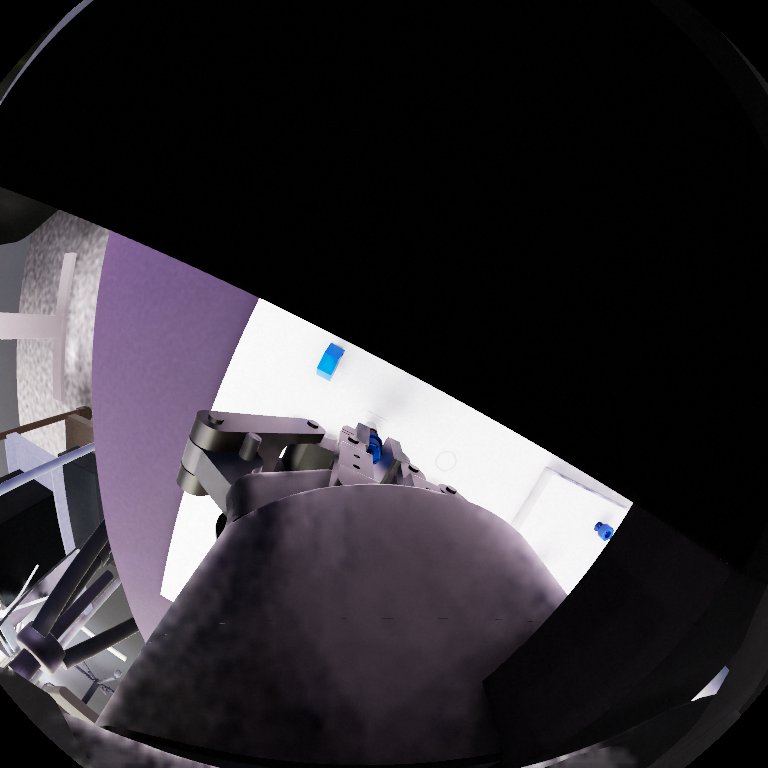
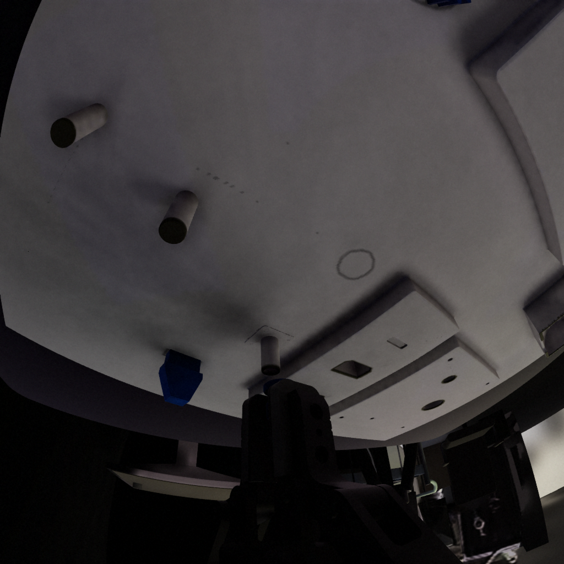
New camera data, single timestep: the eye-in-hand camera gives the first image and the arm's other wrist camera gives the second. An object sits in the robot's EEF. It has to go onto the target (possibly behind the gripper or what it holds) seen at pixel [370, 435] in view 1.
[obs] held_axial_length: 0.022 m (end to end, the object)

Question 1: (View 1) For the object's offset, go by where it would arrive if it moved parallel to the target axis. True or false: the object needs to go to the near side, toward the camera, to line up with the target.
True
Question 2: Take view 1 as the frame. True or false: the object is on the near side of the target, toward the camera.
False
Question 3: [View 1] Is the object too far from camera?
Yes
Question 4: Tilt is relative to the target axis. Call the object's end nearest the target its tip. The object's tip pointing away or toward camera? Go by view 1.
toward
